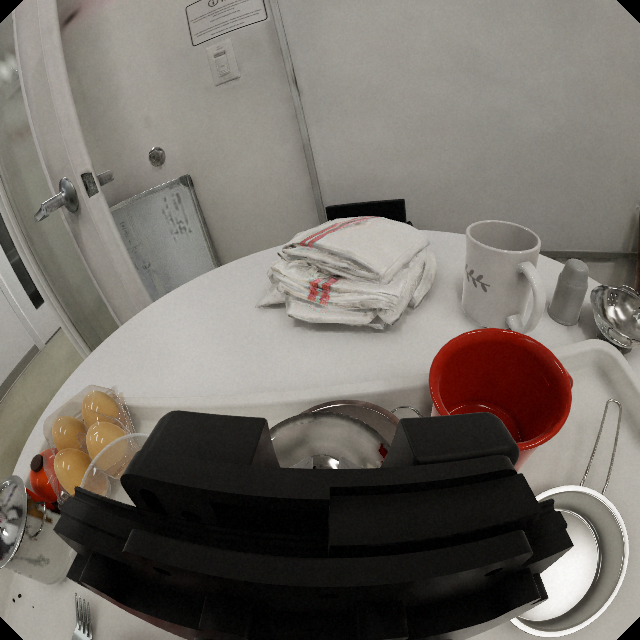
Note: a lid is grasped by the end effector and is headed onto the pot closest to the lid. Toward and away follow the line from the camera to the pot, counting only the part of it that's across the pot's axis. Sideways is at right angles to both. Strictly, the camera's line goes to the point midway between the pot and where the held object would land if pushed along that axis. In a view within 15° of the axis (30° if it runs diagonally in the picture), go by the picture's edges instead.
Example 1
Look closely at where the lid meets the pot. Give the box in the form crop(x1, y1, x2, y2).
crop(90, 280, 450, 640)
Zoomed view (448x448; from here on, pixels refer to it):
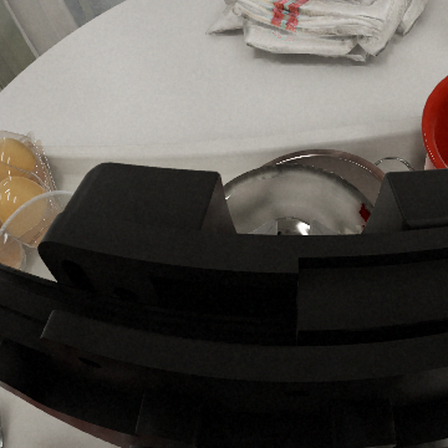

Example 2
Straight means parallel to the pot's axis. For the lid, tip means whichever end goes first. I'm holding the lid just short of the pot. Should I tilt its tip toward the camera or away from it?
Toward the camera.

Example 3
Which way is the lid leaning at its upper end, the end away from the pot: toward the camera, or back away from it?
Toward the camera

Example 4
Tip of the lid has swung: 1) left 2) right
1

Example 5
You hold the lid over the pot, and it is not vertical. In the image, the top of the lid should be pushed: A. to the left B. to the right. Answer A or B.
A

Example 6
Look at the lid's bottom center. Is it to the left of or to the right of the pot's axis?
Left

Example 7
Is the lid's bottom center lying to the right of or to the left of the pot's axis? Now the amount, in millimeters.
Left, 15.0 mm

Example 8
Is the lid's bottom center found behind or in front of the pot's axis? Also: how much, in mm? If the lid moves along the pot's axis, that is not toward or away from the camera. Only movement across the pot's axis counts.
In front, 16.2 mm

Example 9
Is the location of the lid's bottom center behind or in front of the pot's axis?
In front

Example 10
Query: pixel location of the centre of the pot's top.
[310, 225]

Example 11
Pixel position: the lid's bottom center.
[288, 252]

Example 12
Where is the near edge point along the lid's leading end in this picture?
[326, 343]

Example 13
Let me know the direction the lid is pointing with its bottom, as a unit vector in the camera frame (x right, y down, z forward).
[0.01, 0.68, 0.73]

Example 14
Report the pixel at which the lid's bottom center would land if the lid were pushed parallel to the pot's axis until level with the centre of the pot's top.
[294, 263]
